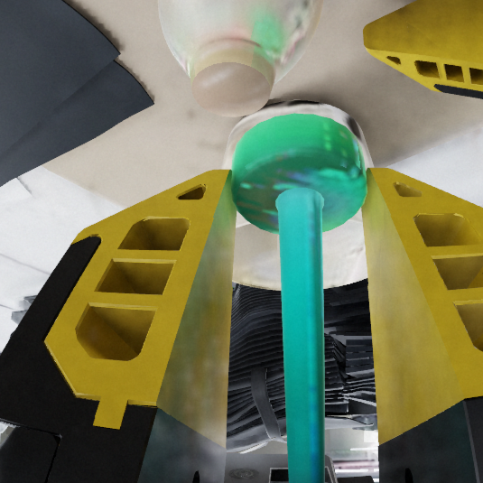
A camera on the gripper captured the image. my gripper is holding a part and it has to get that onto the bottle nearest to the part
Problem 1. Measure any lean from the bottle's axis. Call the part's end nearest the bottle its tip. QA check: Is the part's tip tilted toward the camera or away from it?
The tip is tilted 8.8° away from the camera.

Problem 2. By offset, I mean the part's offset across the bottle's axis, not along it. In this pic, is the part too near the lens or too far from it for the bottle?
Too near

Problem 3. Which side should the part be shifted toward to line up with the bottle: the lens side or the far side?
the far side

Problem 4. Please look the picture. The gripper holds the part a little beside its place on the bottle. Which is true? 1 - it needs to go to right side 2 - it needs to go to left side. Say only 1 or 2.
2
